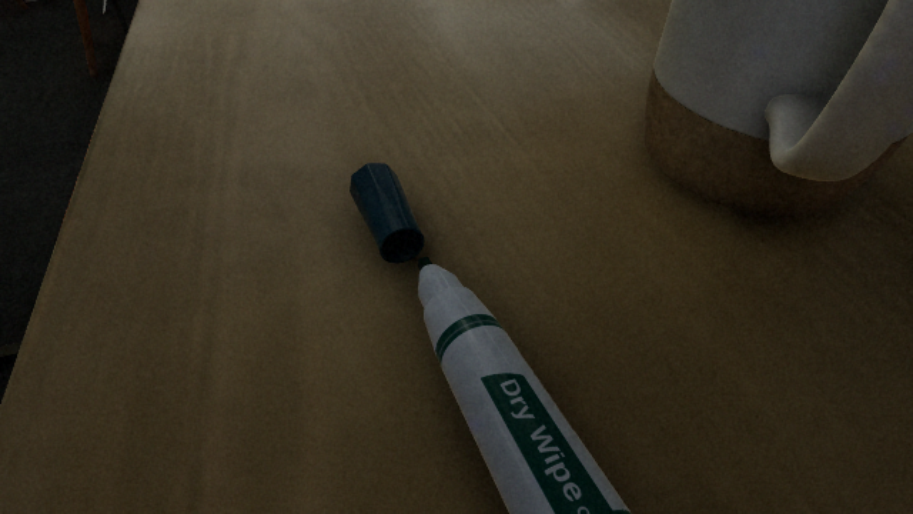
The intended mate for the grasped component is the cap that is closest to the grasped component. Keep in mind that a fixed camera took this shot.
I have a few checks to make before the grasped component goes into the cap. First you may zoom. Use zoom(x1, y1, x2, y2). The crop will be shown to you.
zoom(330, 200, 480, 350)
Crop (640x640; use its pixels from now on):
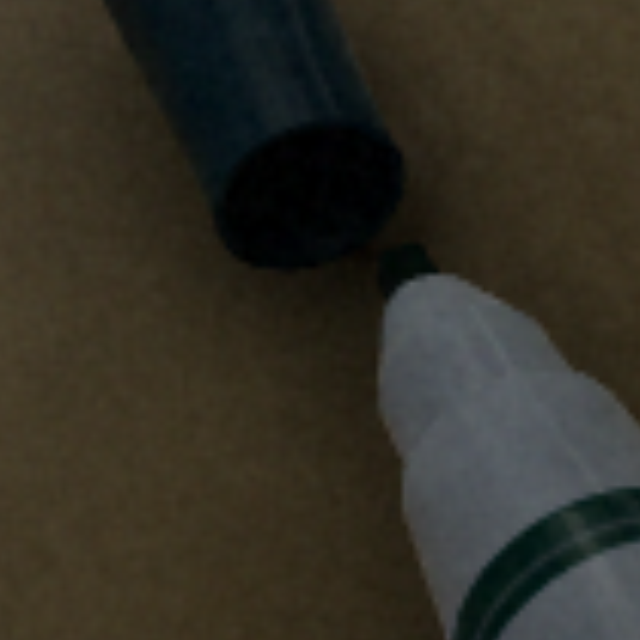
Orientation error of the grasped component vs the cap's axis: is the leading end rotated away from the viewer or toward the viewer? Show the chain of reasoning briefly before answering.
If it were straight, the grasped component would be seen about 48° from end-on
It's seen about 39° from end-on
Its rear end leans 48 - 39 = 9° toward the viewer, so its leading end points away from the viewer
Answer: away
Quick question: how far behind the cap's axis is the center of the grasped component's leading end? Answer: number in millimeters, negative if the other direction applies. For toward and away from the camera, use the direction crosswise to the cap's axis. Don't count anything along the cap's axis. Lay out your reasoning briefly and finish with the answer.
Leading end at (394, 263), cap at (311, 197)
Gap along the axis ≈ 6.5 mm
Pushed straight in, it lands at (366, 204)
Its miss has a component of 29.2 px away from the viewer
Scale that way ≈ 9.63 px/mm
Offset = 29.2 / 9.63 = 3.0 mm
Answer: 3.0
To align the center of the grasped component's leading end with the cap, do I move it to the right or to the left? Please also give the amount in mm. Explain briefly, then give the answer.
Leading end at (394, 263), cap at (311, 197)
Gap along the axis ≈ 6.5 mm
Pushed straight in, it lands at (366, 204)
Its miss has a component of 46.7 px to the right
Scale that way ≈ 13.79 px/mm
Offset = 46.7 / 13.79 = 3.4 mm
Answer: left, 3.4 mm
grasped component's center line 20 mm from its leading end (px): (491, 432)
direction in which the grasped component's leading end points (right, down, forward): [-0.36, -0.54, 0.76]
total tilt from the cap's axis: 9 degrees
